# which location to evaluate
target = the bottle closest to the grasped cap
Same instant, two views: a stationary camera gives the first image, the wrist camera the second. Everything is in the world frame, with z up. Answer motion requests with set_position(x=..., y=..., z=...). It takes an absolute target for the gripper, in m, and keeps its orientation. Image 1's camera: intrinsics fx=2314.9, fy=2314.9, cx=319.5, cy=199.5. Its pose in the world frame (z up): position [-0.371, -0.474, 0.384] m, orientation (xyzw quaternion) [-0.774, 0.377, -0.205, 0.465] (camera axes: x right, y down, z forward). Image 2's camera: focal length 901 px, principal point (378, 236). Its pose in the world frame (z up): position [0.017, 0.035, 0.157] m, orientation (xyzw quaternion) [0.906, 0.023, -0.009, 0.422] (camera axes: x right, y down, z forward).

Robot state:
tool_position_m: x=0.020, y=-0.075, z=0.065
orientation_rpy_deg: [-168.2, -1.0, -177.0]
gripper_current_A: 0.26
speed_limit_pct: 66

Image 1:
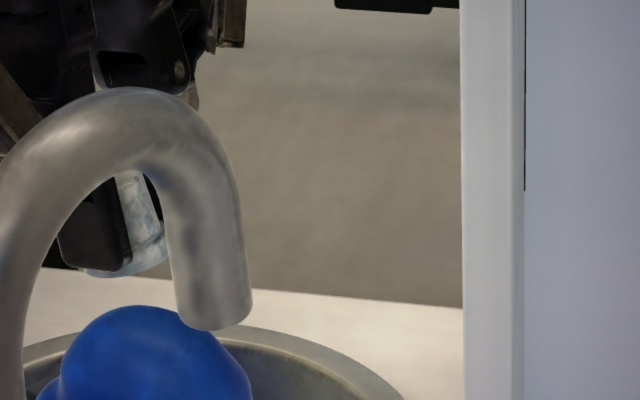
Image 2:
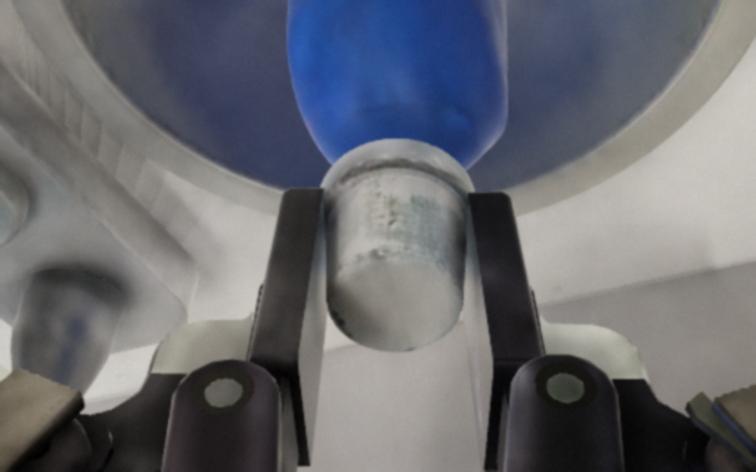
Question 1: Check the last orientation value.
[-168.2, -1.0, -177.0]
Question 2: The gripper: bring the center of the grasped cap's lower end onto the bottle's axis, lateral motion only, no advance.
set_position(x=0.019, y=-0.078, z=0.065)
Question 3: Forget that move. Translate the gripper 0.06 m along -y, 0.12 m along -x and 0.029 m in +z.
set_position(x=-0.100, y=-0.135, z=0.094)
